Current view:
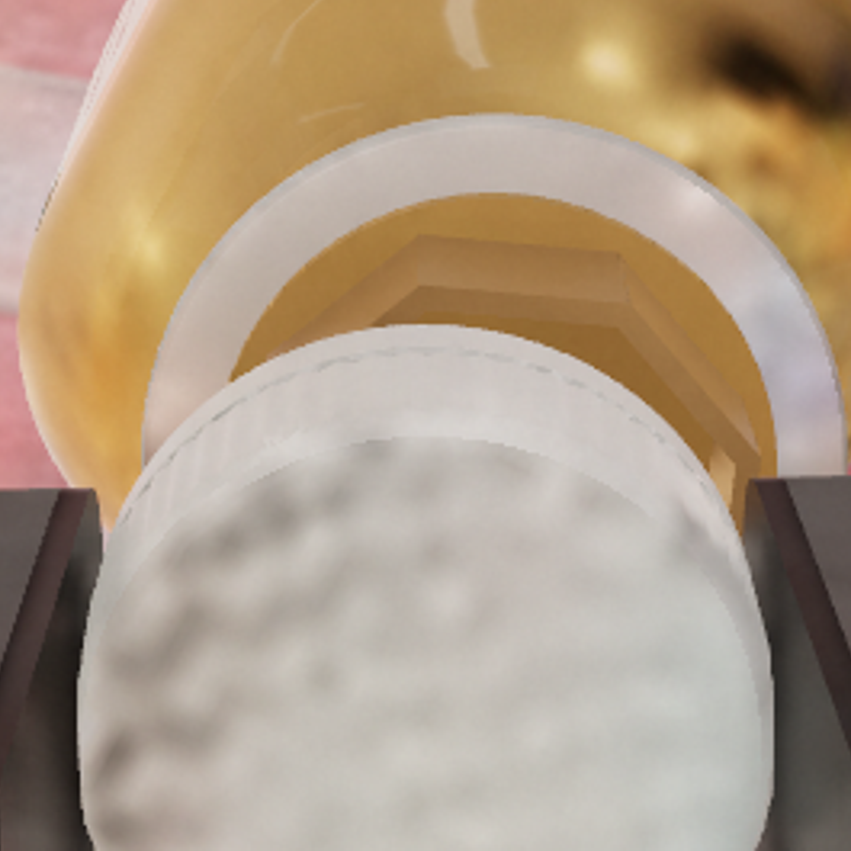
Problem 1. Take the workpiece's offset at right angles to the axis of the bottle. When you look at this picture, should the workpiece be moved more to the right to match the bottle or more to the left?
right

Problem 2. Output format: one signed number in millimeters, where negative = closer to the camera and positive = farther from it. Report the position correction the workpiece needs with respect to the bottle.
-2.9

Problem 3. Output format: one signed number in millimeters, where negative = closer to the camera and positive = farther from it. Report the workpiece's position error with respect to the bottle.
2.9

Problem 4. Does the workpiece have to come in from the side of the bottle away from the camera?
Yes
